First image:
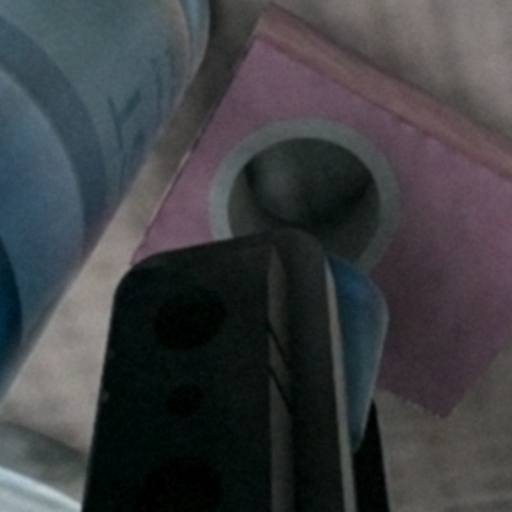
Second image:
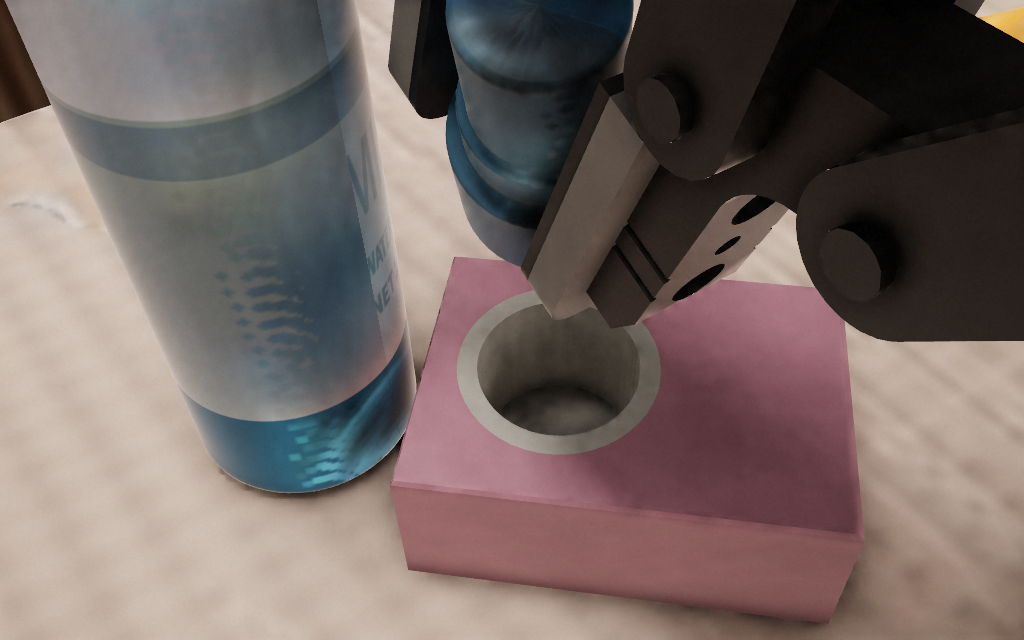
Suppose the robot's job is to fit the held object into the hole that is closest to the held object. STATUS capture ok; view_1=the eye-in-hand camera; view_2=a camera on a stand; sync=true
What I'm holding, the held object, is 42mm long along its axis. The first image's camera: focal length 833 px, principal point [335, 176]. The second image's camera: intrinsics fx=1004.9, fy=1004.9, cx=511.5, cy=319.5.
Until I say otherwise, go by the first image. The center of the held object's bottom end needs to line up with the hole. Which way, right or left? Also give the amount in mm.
Left, 0.2 mm

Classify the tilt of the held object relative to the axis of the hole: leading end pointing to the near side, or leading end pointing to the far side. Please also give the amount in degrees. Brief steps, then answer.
If it were straight, the held object would be seen about 33° from end-on
It's seen about 57° from end-on
Its rear end leans 57 - 33 = 24° to the far side, so its leading end points to the near side
=> Near side, 24°

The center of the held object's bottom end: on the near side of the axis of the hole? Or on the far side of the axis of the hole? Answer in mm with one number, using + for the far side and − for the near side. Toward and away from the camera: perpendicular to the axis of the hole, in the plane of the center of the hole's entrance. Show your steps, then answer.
The first image: leading end at [294, 297], hole at [303, 212]
The second image: leading end at [552, 183], hole at [558, 364]
Let g be the gap along the axis, d the offset away from the first image's camera, and s the offset to the right in the first image
s ≈ 0.2 mm
In the first image it looks 10.7 mm out along the axis: 0.45 g + 0.89 d = 10.7
In the second image it looks 23.5 mm out along the axis: 0.64 g - 0.74 d + 0.21 s = 23.5
Solving: g = 31.9 mm, d = -4.1 mm
=> -4.1

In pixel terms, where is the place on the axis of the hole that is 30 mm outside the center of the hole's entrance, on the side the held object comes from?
[290, 316]

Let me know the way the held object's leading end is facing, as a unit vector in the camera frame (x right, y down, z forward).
[0.22, -0.72, 0.66]

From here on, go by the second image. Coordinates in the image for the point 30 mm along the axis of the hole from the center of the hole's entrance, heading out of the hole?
[559, 213]

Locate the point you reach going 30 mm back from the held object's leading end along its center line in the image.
[542, 58]

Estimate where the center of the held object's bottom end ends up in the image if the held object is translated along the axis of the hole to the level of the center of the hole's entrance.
[552, 345]

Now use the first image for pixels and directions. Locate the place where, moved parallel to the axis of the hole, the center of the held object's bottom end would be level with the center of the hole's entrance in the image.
[307, 189]

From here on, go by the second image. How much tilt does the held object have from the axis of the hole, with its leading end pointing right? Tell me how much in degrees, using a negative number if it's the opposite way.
2

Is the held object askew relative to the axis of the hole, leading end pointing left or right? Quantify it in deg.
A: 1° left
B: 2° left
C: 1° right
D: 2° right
D
